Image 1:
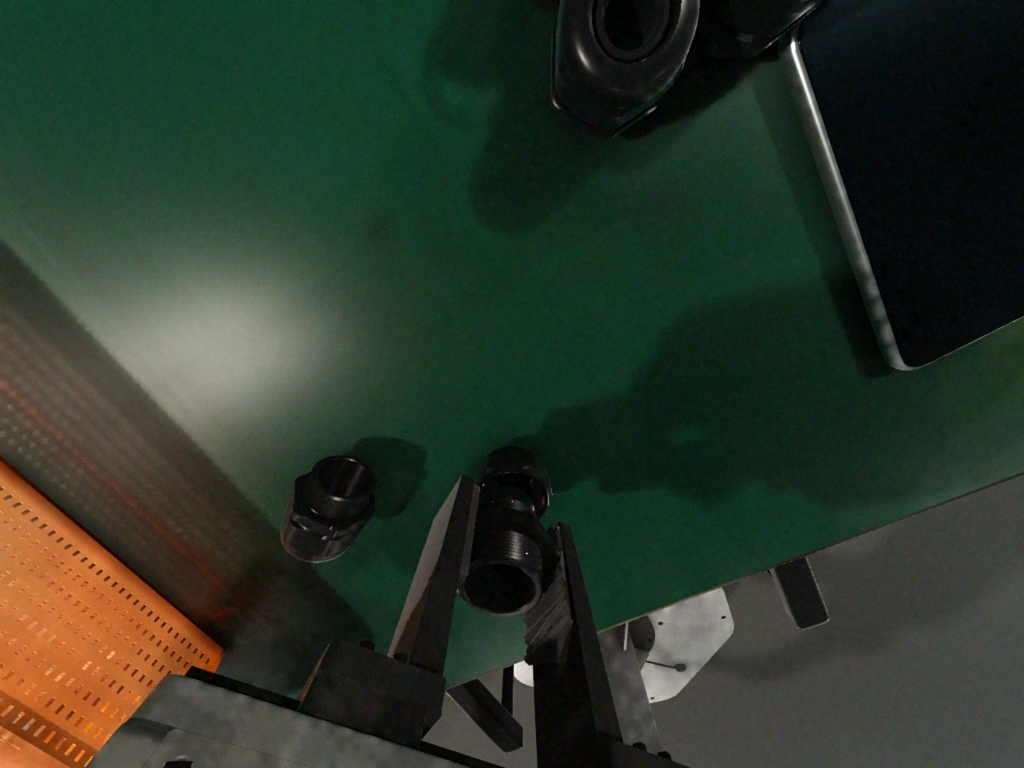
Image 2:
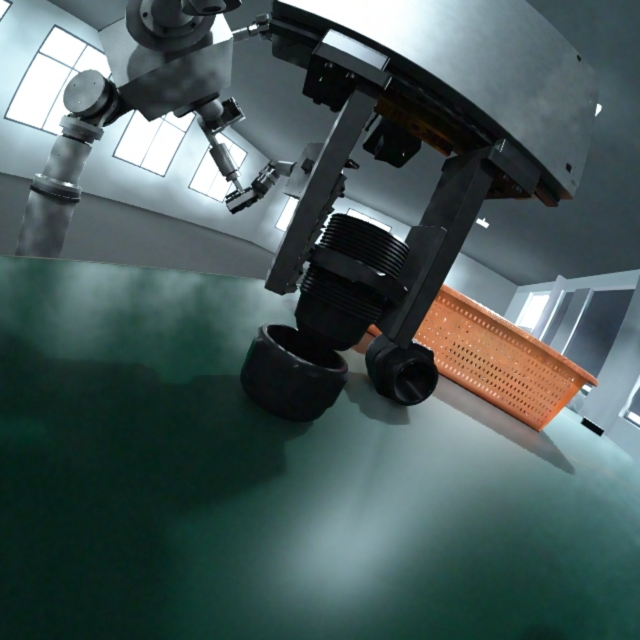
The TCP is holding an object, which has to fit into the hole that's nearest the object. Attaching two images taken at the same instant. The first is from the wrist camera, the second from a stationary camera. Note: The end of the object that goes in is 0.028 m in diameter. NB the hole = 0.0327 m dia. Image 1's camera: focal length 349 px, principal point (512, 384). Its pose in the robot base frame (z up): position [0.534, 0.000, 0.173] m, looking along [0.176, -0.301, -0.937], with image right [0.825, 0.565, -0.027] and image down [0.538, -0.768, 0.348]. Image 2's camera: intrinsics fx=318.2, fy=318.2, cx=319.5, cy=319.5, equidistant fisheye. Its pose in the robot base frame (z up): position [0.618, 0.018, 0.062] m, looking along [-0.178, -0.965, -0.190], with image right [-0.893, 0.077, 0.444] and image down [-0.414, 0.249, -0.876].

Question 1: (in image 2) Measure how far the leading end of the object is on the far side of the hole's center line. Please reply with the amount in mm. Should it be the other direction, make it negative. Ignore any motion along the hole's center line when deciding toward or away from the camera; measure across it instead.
-0.4
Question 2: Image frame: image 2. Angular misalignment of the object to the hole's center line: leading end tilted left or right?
Right
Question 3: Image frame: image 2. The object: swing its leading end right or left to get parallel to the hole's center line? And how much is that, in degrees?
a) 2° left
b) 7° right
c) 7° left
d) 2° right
a
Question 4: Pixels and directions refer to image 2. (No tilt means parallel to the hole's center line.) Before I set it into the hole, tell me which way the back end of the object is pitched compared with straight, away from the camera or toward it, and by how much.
Away from the camera by 3°
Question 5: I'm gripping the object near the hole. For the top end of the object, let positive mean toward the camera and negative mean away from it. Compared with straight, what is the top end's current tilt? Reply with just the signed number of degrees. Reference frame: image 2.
-3
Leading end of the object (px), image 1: (505, 502)
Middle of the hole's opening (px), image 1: (511, 500)
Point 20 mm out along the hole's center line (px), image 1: (510, 529)
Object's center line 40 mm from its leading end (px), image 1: (500, 576)
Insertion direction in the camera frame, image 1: [0.03, -0.35, 0.94]
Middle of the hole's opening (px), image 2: (305, 345)
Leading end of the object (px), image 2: (321, 339)
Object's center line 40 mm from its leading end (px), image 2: (365, 244)
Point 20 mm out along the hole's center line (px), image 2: (328, 300)
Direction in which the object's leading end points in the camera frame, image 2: [-0.41, 0.90, 0.14]
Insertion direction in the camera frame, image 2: [-0.44, 0.88, 0.19]
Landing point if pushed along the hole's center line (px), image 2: (315, 350)
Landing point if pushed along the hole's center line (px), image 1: (506, 495)
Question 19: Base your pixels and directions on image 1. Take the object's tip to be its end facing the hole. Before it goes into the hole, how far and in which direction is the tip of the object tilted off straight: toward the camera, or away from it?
4° toward the camera
